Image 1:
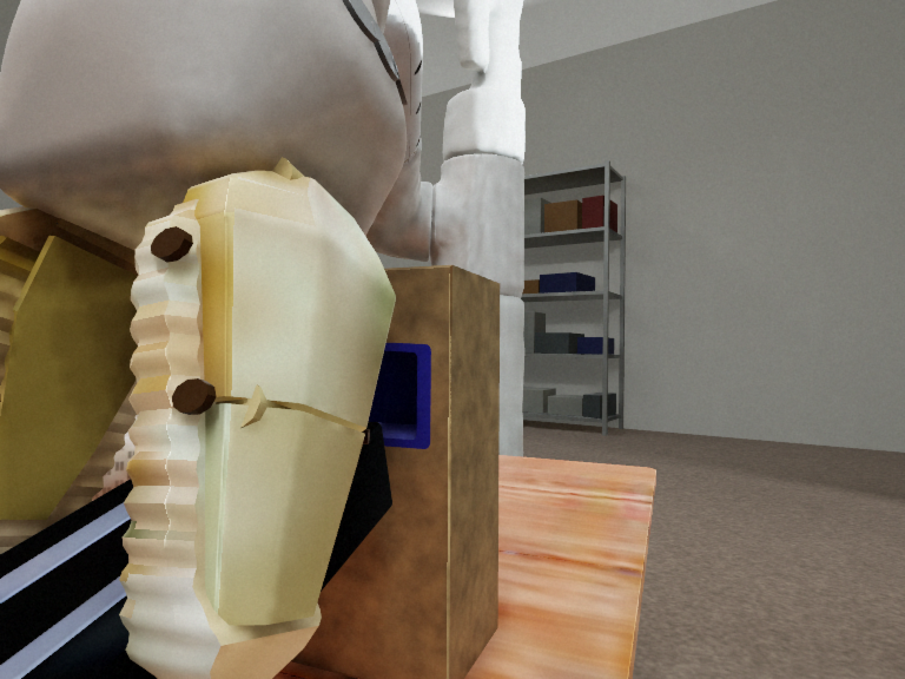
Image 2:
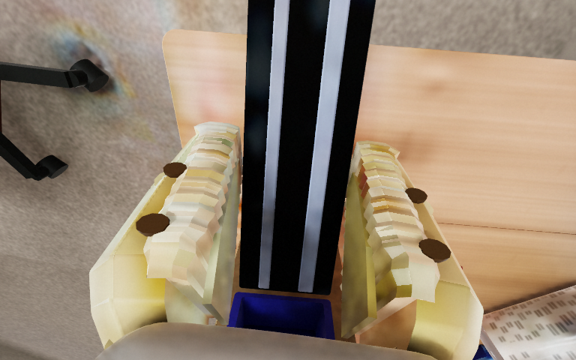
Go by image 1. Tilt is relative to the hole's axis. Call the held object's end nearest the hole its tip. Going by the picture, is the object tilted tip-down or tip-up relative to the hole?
tip-up
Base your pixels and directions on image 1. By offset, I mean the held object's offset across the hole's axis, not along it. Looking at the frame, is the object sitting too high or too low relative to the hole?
Too low
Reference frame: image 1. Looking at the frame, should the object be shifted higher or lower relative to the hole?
Higher
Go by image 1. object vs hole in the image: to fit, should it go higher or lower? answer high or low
high
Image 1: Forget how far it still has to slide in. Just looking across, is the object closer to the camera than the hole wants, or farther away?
farther away
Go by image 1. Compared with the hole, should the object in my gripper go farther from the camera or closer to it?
It should go closer to the camera.
